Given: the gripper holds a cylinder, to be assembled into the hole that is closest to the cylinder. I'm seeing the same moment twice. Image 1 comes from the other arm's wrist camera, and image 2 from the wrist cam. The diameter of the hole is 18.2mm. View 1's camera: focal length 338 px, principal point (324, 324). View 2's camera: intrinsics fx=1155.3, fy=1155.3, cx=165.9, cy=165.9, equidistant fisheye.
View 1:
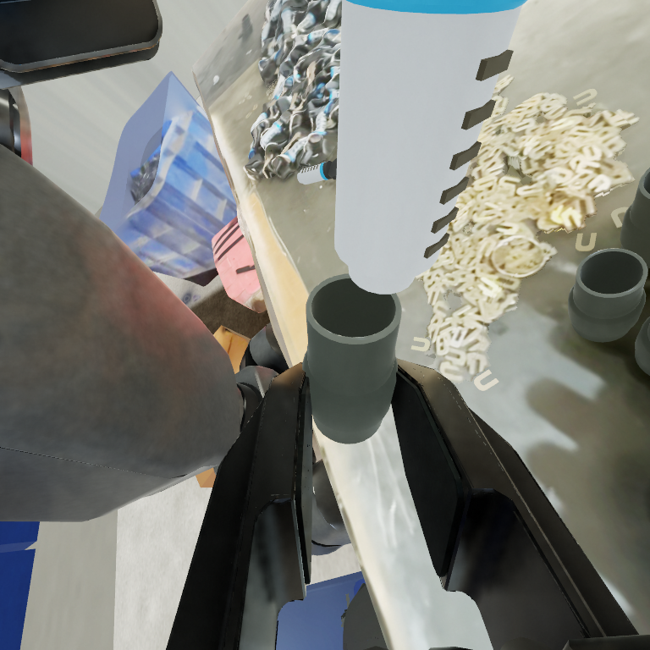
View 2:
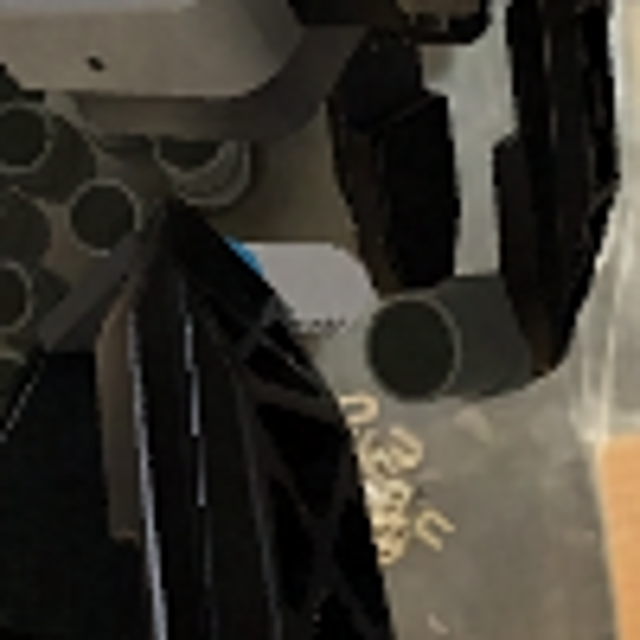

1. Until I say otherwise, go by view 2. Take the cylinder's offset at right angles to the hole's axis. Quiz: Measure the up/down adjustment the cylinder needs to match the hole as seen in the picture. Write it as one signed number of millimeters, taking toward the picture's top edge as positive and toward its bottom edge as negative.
-12.3 mm
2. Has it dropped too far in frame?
No
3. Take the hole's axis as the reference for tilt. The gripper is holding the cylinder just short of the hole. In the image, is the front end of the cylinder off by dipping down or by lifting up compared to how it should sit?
down
